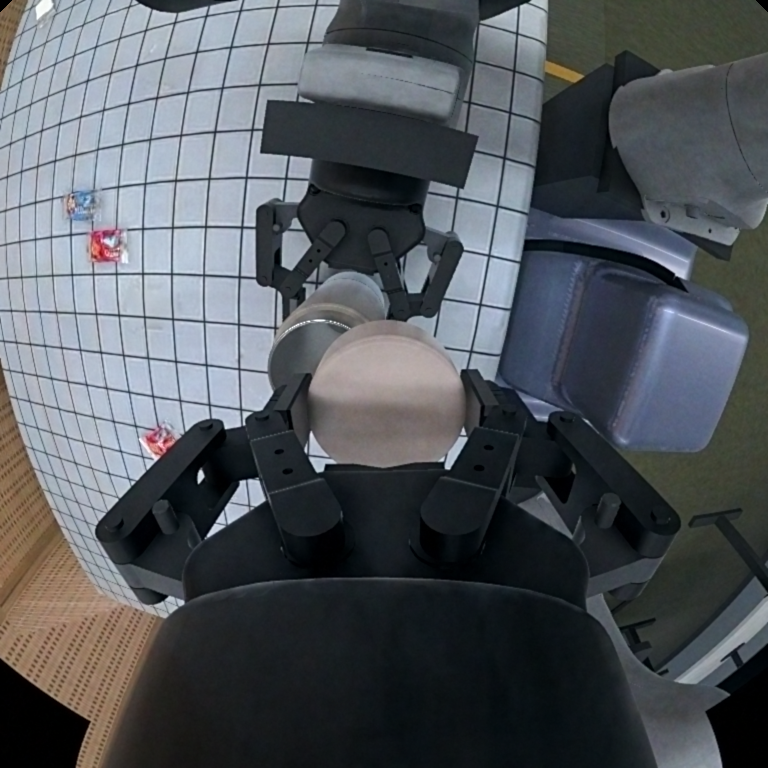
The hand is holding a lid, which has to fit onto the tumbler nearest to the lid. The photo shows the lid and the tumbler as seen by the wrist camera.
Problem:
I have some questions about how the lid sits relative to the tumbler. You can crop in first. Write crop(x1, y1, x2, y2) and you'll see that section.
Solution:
crop(220, 170, 610, 560)
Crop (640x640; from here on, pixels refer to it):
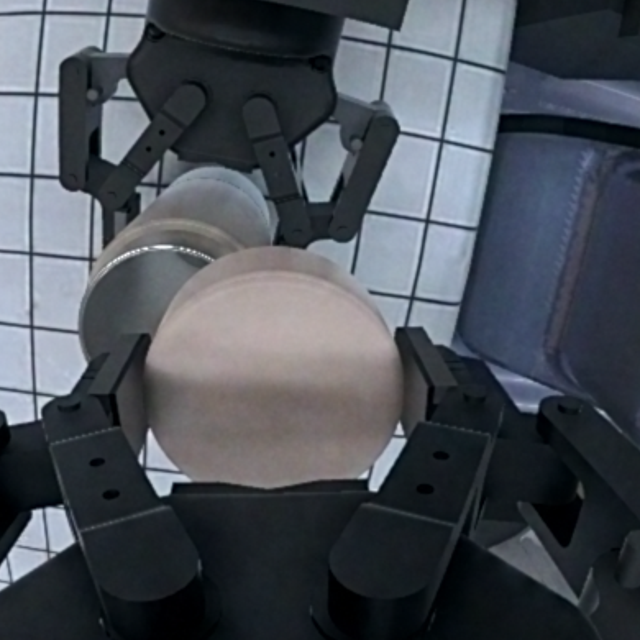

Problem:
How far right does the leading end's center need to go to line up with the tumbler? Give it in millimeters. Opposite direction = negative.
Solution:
-31.3

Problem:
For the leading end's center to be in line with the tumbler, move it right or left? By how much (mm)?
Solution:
31.3 mm left

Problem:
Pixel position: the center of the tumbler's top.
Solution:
[166, 335]

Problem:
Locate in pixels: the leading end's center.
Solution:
[273, 359]

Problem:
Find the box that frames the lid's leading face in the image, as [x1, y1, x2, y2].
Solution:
[158, 246, 388, 455]

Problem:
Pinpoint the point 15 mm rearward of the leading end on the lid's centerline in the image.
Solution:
[273, 383]

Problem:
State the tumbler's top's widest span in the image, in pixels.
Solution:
186

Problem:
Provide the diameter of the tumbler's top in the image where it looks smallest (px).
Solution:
170

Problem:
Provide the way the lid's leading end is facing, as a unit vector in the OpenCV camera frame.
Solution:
[0.00, -0.40, 0.92]

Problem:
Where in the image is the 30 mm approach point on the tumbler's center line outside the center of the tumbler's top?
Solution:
[149, 380]

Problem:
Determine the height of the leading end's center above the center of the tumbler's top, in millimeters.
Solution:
16.0

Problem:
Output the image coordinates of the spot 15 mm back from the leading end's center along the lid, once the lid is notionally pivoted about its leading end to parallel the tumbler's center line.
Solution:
[273, 383]

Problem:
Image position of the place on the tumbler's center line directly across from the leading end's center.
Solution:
[158, 357]

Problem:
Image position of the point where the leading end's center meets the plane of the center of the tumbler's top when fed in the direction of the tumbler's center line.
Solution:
[272, 336]
